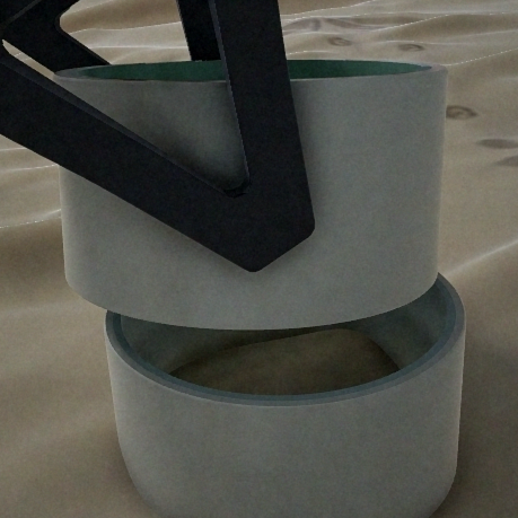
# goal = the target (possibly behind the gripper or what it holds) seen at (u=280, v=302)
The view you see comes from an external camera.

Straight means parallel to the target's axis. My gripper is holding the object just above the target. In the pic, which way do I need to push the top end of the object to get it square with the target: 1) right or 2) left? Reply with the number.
2

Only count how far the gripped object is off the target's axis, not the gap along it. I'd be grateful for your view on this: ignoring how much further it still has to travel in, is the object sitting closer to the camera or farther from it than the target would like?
farther

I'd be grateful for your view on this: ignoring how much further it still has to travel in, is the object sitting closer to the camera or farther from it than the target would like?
farther

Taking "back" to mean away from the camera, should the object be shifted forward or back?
forward

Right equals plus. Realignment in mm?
7 mm

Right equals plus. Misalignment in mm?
-7 mm

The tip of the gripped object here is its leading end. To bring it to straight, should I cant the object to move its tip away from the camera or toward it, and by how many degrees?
Tip away from the camera, 9°

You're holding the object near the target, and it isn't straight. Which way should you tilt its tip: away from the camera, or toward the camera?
away

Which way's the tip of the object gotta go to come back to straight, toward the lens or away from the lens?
Away
